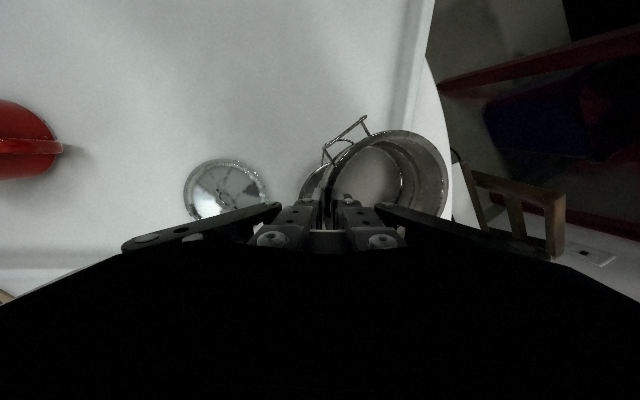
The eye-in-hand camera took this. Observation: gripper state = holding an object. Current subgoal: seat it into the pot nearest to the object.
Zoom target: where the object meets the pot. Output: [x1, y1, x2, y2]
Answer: [250, 100, 500, 350]
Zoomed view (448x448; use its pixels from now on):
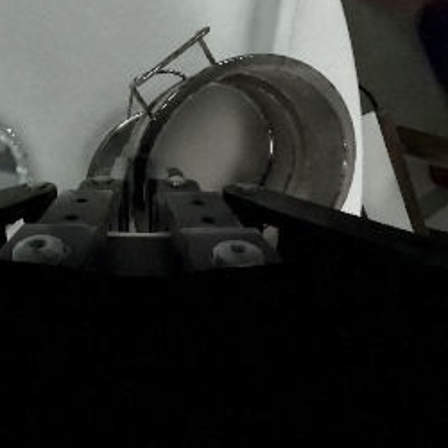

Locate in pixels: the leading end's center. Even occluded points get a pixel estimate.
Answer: (201, 157)

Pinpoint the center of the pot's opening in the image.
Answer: (170, 193)

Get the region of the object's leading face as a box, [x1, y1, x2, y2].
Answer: [127, 78, 270, 227]

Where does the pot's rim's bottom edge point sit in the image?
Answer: (168, 265)

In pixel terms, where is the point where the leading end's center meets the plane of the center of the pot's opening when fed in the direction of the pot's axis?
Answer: (196, 154)

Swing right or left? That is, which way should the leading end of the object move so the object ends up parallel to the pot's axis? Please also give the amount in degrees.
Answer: 5 deg right

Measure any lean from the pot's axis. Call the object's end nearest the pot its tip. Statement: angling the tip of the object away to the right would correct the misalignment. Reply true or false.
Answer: true

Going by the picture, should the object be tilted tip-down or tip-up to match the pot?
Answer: tip-down

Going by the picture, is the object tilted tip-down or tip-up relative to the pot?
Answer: tip-up

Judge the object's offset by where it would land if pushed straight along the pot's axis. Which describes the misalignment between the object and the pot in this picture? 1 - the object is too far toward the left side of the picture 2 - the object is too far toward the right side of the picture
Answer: 2

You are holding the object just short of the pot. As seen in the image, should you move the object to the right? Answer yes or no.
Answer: No

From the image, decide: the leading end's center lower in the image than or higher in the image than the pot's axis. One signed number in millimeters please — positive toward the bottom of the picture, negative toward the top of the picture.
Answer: -22

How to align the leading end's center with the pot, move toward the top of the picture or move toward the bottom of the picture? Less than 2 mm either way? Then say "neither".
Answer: Down
